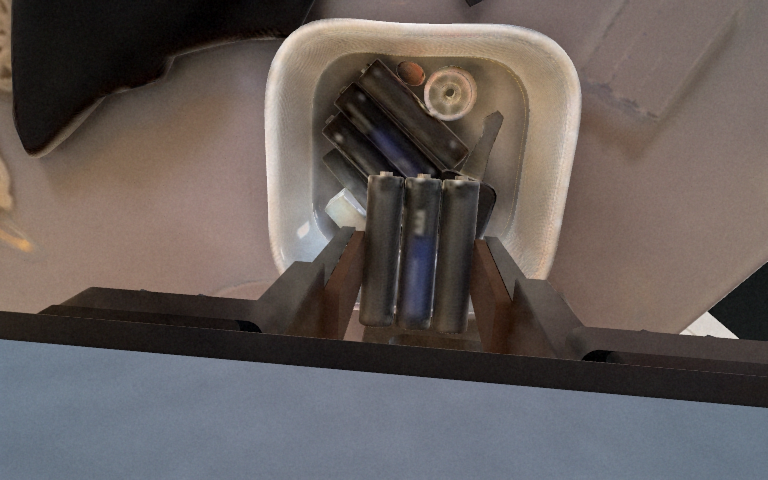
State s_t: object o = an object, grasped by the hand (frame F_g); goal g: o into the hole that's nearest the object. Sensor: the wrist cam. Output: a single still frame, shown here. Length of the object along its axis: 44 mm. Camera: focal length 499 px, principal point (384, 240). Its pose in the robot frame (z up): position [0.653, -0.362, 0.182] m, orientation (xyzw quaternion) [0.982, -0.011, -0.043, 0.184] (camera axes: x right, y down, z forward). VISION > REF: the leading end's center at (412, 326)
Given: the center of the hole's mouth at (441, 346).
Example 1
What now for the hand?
Tilt the object's rear end 13.8° nearer to the camera, pivoting on its leading end. Move the object 9.3 mm to the right and 9.0 mm further from the camera. Then guide it straight in.

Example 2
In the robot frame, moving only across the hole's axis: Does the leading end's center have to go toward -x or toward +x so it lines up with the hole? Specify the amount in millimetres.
9.7 mm +x

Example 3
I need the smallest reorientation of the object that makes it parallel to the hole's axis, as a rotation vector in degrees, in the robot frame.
[14, -1, 0]

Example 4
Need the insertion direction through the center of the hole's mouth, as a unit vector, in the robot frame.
[-0.09, -1.00, 0.00]

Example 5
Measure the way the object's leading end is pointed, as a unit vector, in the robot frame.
[-0.08, -0.97, 0.24]
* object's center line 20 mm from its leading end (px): (417, 259)
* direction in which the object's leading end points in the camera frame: [-0.07, 0.99, 0.13]
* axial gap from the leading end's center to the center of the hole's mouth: 11.4 mm
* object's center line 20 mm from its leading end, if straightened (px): (417, 264)
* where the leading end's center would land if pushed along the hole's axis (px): (409, 359)
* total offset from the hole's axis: 12.9 mm
